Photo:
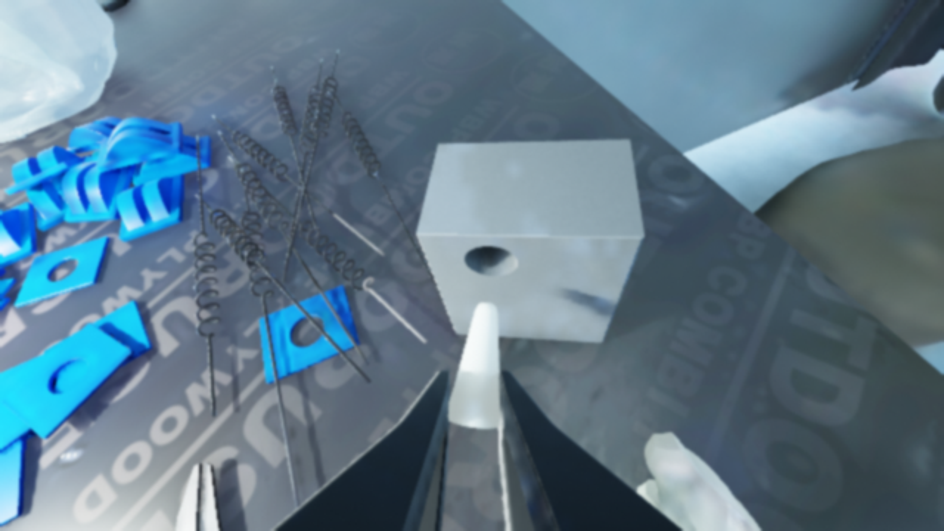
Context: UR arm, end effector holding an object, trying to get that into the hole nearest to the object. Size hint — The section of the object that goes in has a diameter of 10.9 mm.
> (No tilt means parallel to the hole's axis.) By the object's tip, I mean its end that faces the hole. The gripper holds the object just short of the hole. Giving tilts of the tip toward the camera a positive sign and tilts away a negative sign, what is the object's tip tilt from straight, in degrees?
+22°
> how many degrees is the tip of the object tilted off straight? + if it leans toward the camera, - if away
+22°
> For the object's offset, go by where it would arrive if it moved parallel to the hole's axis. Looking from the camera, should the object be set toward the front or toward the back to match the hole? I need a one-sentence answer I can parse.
It should be set toward the front.
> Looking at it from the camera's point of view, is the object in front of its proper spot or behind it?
behind
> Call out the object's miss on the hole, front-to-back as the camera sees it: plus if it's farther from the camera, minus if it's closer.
+2.5 mm
